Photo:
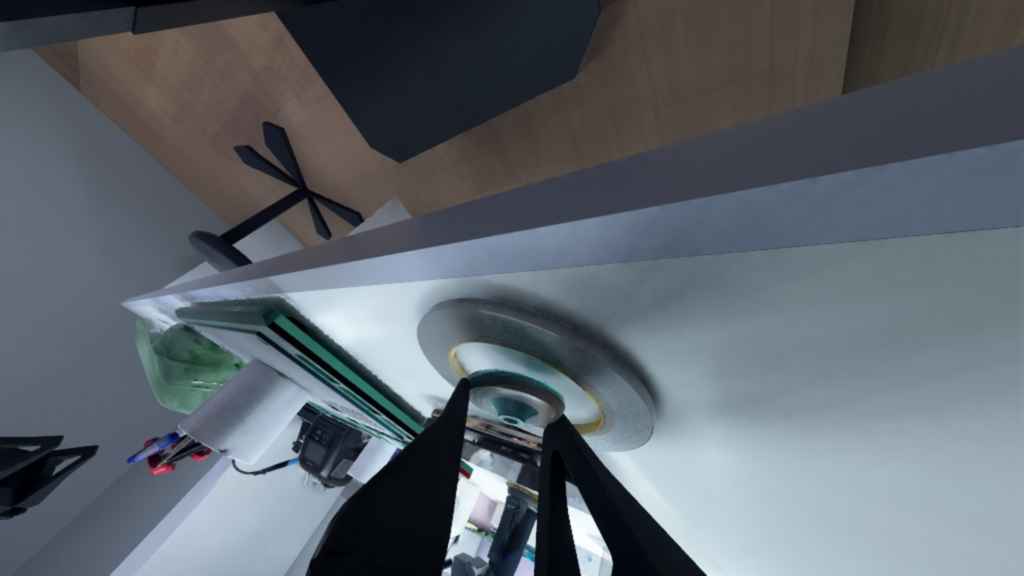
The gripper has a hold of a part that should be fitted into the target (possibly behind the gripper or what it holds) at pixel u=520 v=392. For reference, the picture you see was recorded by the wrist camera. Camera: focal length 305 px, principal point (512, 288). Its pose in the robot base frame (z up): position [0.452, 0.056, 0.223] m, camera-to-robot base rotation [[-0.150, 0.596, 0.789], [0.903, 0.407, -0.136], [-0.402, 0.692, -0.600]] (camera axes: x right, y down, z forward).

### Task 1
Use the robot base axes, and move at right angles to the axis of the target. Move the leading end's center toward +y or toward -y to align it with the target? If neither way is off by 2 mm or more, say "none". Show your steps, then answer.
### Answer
Move to the right ≈ 2.6 mm, along [-0.02, 1.00, 0.00]
Move further from the camera ≈ 17.7 mm, along [1.00, 0.02, 0.00]
y: 2.6 × 1.0 + 17.7 × 0.02 = 3.0 mm
Answer: +y

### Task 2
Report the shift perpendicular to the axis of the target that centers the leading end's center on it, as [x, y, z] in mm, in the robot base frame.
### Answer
[17.6, 3.0, 0.0]

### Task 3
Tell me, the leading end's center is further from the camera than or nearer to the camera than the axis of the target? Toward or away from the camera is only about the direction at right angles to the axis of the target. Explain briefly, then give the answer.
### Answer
Leading end at (515, 388), target at (520, 392)
Gap along the axis ≈ 5.9 mm
Pushed straight in, it lands at (521, 376)
Its miss has a component of 14.5 px nearer to the camera
Scale that way ≈ 0.82 px/mm
Offset = 14.5 / 0.82 = 17.7 mm
Answer: Nearer

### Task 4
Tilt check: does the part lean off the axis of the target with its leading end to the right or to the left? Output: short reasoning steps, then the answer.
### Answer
Leading end at (515, 388)
10 mm back along its center line: (510, 411)
If it were straight, that would be at (506, 410)
The difference has a component of 4.5 px to the right
At about 2.43 px/mm, that's 4.5 / 2.43 = 1.9 mm
Its rear end leans asin(1.9 / 10) = 11° that way, so its leading end points to the left
Answer: Left

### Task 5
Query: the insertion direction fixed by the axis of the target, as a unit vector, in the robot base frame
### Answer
[0.00, 0.00, -1.00]

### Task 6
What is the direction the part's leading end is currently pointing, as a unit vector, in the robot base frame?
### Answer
[0.01, -0.19, -0.98]
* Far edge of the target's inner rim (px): (510, 414)
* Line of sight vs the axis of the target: 69°
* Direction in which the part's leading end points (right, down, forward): [0.23, -0.75, 0.62]
